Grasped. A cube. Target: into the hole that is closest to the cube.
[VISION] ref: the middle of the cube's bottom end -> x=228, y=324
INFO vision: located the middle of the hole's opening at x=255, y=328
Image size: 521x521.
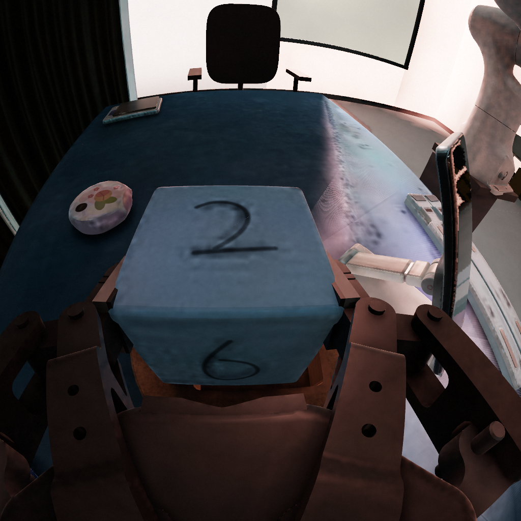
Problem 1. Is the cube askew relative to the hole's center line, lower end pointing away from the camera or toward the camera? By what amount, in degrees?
toward, 6°

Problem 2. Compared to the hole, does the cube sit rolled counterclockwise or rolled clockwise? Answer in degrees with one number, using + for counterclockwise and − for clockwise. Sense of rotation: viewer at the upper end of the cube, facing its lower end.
0

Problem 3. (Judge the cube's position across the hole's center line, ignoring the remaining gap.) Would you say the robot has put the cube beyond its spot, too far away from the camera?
No

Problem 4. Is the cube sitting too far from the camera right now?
No
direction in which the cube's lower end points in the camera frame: [-0.07, 0.69, 0.72]
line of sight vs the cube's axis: 30°
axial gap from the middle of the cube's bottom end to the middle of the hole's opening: 8.1 mm
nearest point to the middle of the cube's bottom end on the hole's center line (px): x=256, y=323
